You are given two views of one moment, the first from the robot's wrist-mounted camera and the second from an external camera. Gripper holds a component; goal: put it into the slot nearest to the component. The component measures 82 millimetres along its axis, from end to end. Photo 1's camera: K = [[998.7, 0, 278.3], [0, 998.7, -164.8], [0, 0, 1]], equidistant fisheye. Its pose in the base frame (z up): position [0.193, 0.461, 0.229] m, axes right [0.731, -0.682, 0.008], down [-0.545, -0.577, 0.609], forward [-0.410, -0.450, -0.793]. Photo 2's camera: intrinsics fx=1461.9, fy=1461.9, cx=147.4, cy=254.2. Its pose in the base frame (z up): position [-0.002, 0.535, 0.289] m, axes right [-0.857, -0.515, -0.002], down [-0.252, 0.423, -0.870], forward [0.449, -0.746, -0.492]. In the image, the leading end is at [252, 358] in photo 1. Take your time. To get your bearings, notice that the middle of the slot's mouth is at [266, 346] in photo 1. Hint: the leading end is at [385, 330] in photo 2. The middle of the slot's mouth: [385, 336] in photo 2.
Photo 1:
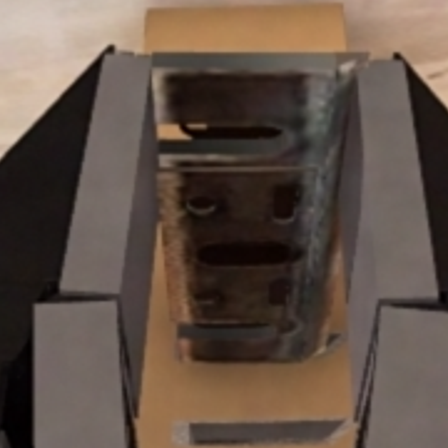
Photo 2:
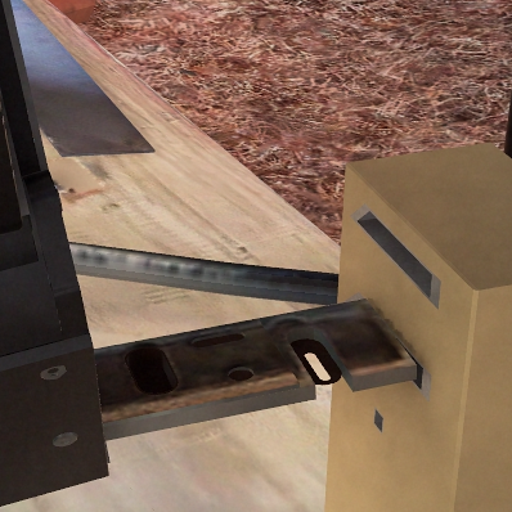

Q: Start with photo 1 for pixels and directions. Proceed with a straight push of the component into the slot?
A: No. Tilt the component's rear end 3° left and 3° closer to the camera, pivoting on its leading end. Shift the component 2.6 mm right and 2.6 mm farther from the camera. Then slide it straight in.

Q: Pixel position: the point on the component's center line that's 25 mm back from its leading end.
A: [255, 292]

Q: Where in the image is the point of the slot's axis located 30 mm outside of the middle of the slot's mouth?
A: [260, 274]

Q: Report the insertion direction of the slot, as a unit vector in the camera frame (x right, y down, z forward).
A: [0.02, 0.79, 0.61]

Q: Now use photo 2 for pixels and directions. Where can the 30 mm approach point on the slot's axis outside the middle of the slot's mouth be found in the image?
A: [219, 365]

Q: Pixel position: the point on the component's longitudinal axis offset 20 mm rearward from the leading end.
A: [271, 353]

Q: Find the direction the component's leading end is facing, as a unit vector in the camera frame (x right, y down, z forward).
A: [0.97, -0.17, 0.18]

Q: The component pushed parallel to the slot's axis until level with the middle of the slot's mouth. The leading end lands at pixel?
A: [392, 329]

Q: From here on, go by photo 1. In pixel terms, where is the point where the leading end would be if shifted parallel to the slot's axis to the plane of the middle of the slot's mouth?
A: [253, 360]

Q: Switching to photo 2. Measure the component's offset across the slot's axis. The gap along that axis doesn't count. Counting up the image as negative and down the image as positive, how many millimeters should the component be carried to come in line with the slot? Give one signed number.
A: +0.9 mm

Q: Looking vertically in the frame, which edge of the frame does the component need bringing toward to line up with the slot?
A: The bottom edge
